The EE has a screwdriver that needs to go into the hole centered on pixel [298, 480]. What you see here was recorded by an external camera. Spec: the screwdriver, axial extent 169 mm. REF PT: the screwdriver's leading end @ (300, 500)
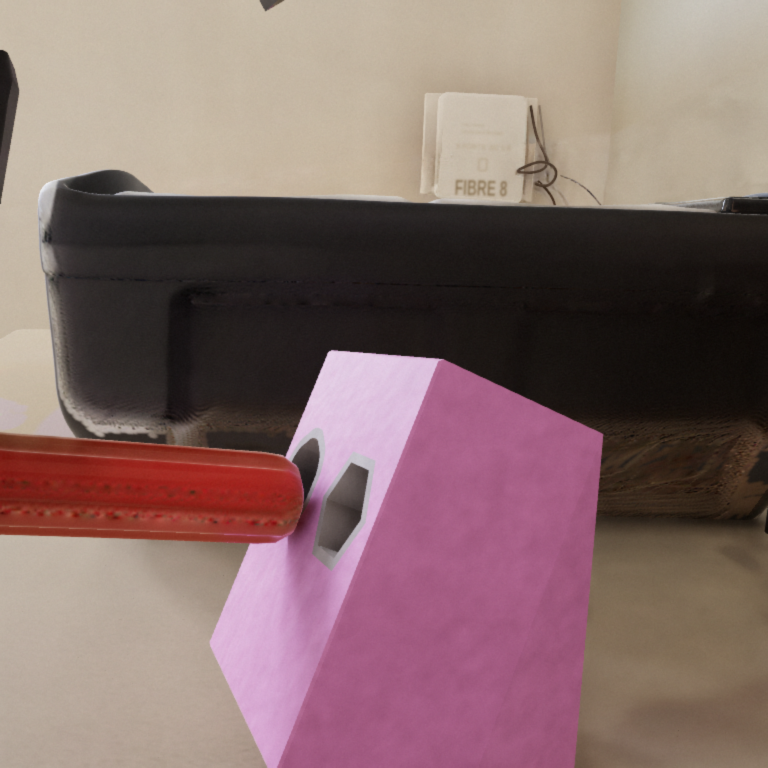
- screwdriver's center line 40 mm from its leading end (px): (89, 489)
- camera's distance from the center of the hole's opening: 17.7 cm
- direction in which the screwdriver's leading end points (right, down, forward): [0.92, 0.10, 0.37]
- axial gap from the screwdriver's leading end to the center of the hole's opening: 1.4 mm
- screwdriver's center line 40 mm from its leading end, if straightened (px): (105, 429)
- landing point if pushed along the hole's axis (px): (306, 502)
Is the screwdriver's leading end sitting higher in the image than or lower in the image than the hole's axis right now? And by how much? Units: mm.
lower, 3.7 mm
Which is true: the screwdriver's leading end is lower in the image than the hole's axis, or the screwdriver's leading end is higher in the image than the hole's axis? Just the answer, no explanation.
lower
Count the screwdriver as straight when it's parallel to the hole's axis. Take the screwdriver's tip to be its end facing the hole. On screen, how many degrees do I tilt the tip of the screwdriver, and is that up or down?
16°, down
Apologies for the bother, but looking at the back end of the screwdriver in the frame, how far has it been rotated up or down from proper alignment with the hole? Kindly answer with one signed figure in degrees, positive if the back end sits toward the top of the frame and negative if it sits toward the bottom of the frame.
-16°
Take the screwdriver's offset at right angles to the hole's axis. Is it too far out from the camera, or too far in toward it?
Too far in toward the camera, 10.2 mm.
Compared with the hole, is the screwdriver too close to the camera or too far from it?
Too close
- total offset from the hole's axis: 10.8 mm
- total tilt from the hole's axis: 16°
